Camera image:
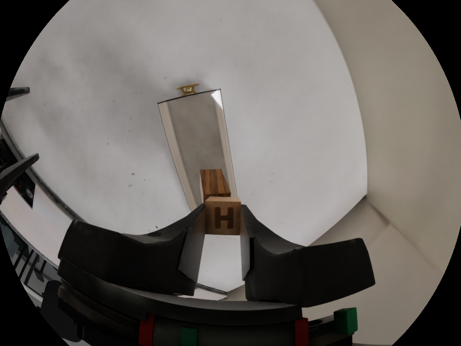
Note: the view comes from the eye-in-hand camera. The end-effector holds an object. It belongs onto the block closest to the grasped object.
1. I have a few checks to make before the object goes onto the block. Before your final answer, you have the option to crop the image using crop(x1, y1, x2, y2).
crop(170, 140, 270, 240)
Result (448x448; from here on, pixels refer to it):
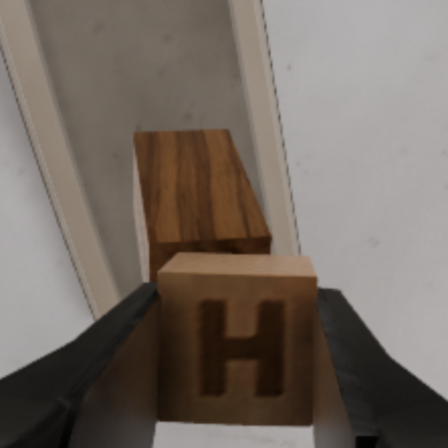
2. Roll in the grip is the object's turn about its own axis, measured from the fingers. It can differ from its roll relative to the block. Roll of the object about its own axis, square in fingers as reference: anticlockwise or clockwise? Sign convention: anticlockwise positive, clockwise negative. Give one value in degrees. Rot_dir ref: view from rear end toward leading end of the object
+0.8
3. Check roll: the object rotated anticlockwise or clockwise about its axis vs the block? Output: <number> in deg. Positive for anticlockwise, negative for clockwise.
-0.4
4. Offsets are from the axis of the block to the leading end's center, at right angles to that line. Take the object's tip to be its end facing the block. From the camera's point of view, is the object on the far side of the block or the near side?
The near side
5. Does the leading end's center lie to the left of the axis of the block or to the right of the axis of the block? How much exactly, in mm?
5 mm right
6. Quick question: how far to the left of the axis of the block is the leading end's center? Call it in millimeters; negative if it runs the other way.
-5
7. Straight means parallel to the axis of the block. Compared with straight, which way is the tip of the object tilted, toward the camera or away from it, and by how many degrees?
Away from the camera, 31.0°
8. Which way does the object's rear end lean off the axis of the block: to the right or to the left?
Left
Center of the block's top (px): [209, 289]
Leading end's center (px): [242, 318]
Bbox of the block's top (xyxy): [147, 235, 273, 338]
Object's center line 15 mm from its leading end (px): [239, 334]
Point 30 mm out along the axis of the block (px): [232, 376]
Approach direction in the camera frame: [-0.22, -0.45, 0.86]
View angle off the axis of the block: 39.3 degrees
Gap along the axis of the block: 15 mm
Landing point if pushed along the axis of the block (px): [230, 278]
